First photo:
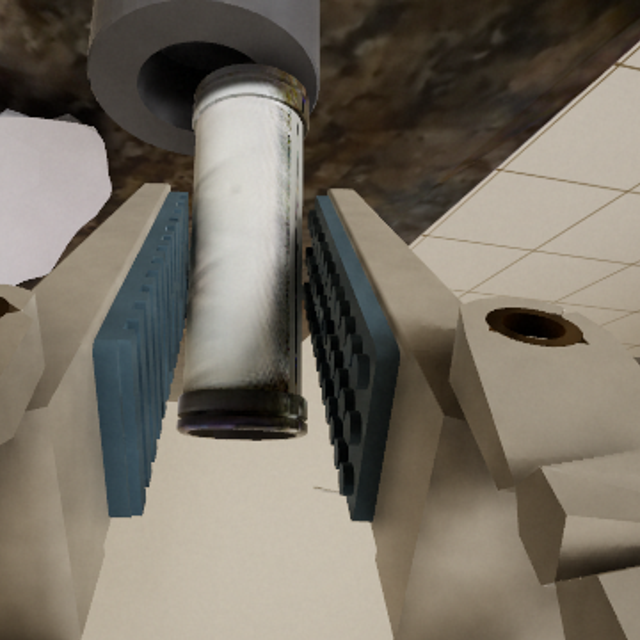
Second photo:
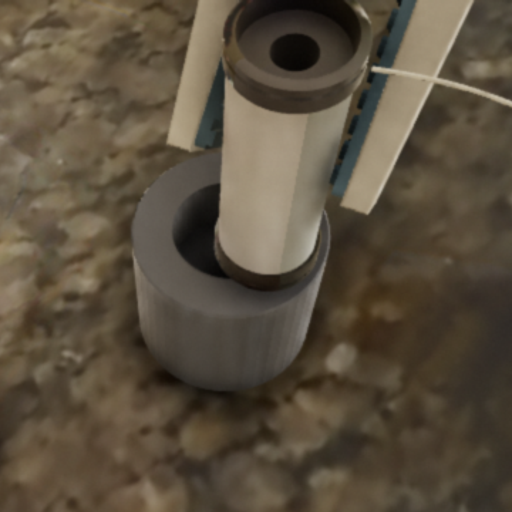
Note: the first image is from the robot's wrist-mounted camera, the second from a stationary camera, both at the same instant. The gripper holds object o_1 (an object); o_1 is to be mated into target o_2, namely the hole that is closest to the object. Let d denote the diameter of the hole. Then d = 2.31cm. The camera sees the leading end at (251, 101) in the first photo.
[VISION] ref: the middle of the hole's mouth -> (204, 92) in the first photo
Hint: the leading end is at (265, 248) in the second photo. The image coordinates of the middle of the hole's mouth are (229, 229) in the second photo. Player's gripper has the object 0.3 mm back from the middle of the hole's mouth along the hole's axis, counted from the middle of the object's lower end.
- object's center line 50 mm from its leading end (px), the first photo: (244, 380)
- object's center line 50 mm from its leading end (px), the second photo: (292, 74)
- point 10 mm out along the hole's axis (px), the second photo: (232, 200)
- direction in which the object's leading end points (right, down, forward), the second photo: [0.07, 0.46, 0.88]
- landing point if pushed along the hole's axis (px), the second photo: (265, 248)
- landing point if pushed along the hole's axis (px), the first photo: (251, 99)
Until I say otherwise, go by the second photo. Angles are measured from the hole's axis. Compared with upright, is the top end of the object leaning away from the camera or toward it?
toward
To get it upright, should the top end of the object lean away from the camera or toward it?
away
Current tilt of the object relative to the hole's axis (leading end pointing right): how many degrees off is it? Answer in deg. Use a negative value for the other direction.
0
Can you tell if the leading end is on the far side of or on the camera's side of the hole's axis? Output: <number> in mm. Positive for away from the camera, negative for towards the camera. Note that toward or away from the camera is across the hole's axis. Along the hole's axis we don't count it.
-4
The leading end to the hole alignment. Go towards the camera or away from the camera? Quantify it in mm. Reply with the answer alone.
away, 4 mm
